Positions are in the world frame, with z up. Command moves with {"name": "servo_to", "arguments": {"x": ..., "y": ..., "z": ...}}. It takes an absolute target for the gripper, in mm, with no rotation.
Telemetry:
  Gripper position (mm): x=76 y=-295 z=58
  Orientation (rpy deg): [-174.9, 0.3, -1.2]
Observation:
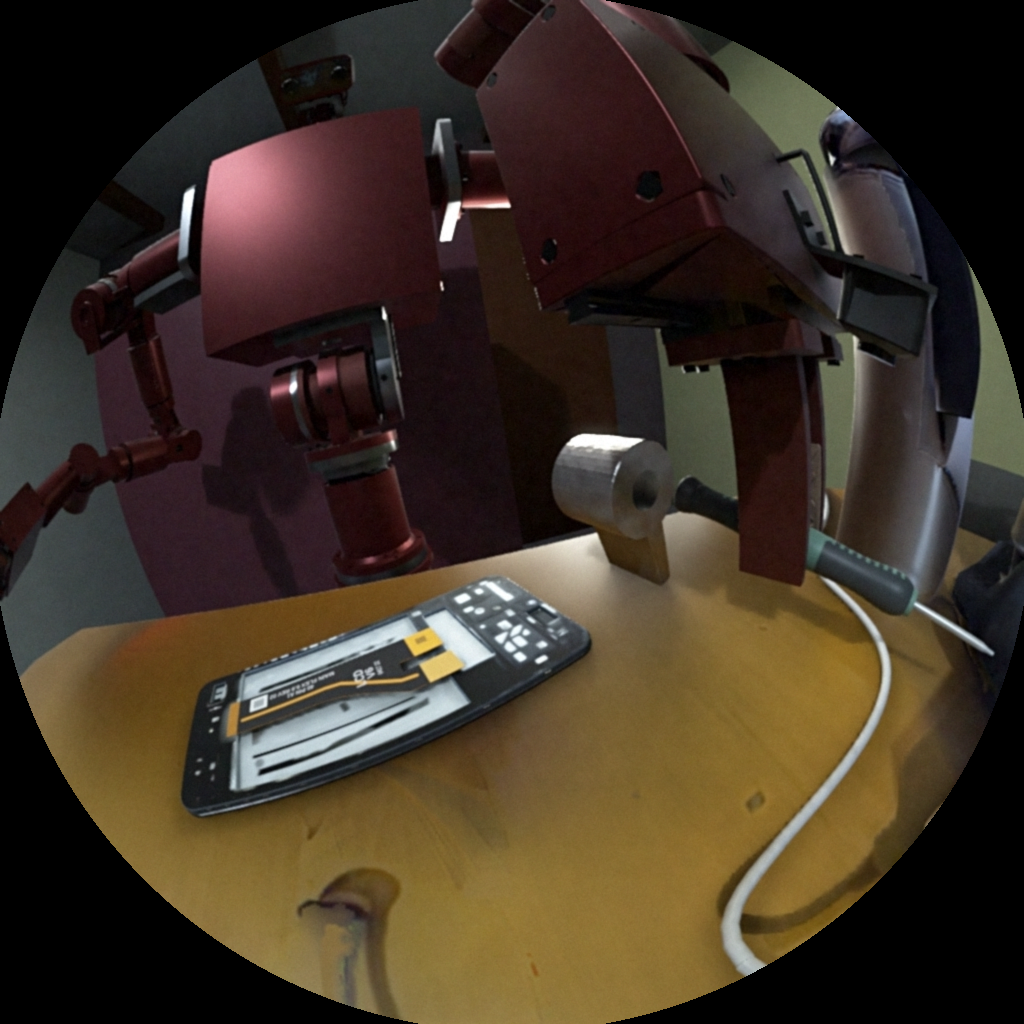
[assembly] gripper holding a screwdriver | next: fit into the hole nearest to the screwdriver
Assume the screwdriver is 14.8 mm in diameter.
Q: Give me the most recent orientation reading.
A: [-174.9, 0.3, -1.2]
